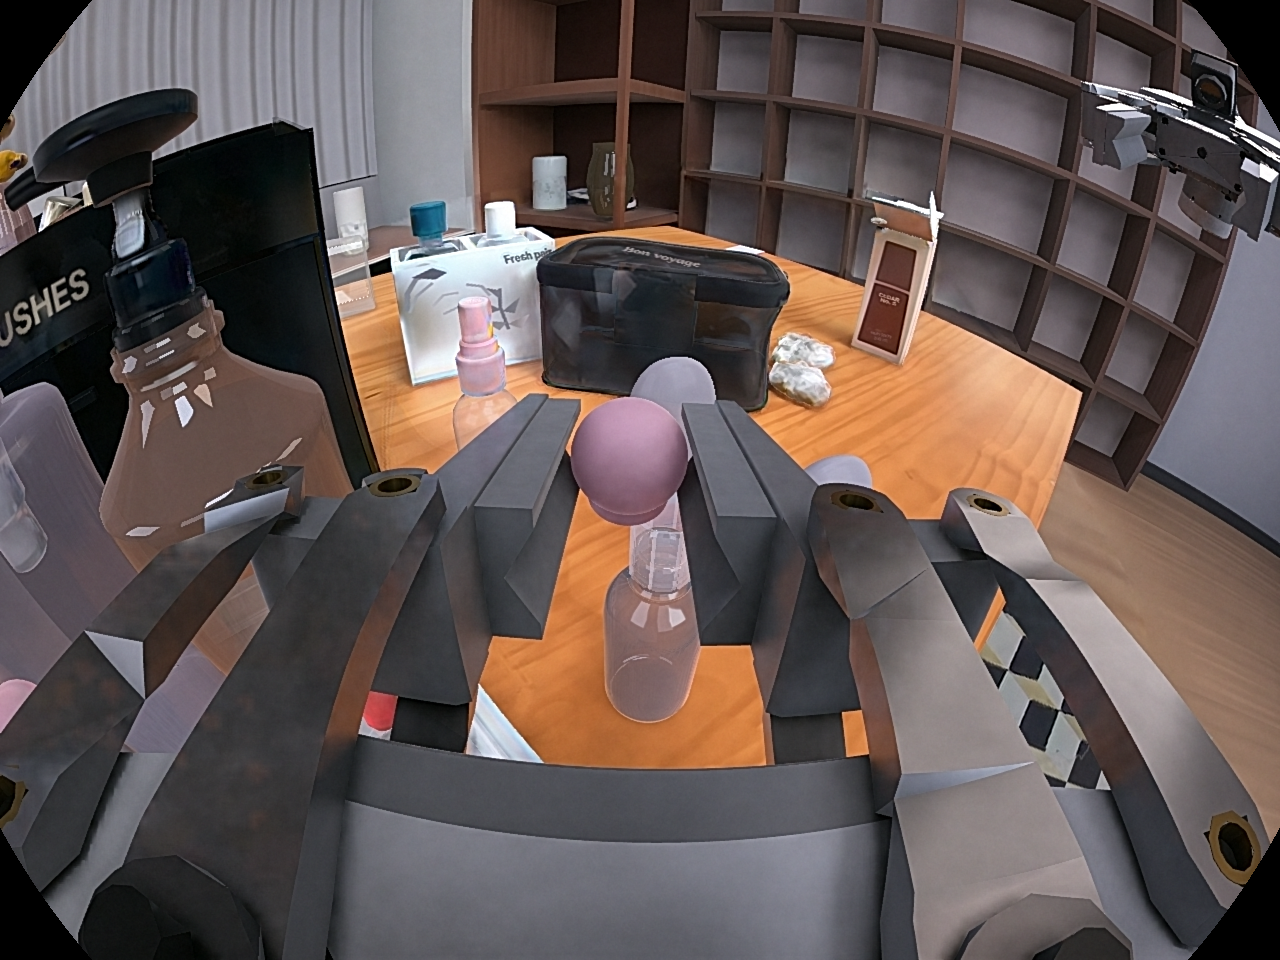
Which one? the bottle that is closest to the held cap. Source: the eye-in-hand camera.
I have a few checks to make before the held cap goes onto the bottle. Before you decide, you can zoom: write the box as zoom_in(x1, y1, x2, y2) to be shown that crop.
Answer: zoom_in(470, 330, 710, 570)
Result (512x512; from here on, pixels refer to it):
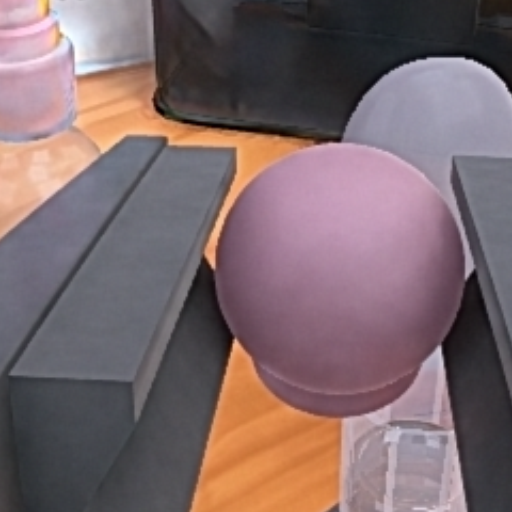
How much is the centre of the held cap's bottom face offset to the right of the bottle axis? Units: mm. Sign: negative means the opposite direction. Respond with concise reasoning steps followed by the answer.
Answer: Leading end at [337, 346], bottle at [421, 384]
Gap along the axis ≈ 5.3 mm
Pushed straight on, it lands at [335, 382]
Its miss has a component of 85.1 px left
Scale that way ≈ 8.77 px/mm
Offset = 85.1 / 8.77 = 9.7 mm
=> -9.7
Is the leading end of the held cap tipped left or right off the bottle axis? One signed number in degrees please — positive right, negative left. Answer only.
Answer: 0
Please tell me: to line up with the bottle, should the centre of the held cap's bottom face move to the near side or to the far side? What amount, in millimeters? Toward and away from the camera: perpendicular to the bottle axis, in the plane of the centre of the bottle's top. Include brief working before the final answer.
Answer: Leading end at [337, 346], bottle at [421, 384]
Gap along the axis ≈ 5.3 mm
Pushed straight on, it lands at [335, 382]
Its miss has a component of 4.0 px to the near side
Scale that way ≈ 5.87 px/mm
Offset = 4.0 / 5.87 = 0.7 mm
=> Far side, 0.7 mm
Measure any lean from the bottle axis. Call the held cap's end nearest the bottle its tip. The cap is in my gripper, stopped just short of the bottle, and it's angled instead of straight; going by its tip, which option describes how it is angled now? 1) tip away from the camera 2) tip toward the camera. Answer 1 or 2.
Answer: 1
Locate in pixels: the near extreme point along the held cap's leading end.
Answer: [329, 418]
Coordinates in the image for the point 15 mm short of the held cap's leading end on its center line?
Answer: [340, 255]
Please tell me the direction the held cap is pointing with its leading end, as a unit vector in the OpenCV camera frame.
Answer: [-0.04, 0.62, 0.78]
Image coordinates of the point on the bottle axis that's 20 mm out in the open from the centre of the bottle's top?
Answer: [436, 239]
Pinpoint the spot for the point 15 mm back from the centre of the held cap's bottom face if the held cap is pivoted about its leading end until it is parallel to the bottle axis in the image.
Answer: [341, 233]
